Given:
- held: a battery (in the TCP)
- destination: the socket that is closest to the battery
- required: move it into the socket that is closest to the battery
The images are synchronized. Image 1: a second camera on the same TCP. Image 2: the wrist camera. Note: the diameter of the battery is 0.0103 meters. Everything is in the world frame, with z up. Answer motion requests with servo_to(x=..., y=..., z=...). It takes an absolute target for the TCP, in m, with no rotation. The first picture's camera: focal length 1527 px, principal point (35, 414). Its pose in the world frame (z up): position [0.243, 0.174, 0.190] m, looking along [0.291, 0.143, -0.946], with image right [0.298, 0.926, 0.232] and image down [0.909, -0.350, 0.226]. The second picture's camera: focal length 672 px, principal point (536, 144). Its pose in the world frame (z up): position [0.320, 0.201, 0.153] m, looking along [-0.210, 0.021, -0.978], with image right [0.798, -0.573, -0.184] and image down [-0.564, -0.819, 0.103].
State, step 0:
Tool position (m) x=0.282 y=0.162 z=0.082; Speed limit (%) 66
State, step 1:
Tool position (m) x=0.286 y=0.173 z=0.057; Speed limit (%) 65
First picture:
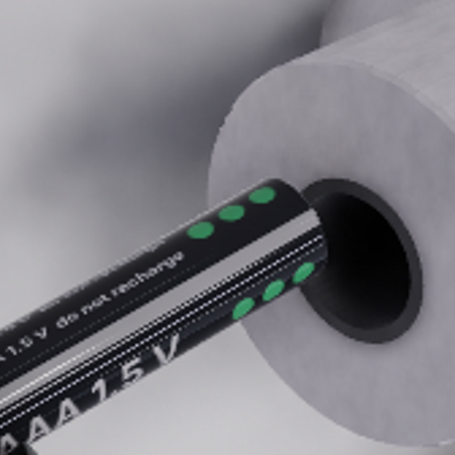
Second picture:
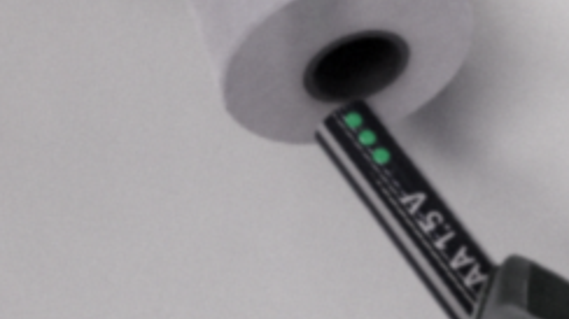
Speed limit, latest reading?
65%
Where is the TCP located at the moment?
x=0.286 y=0.173 z=0.057
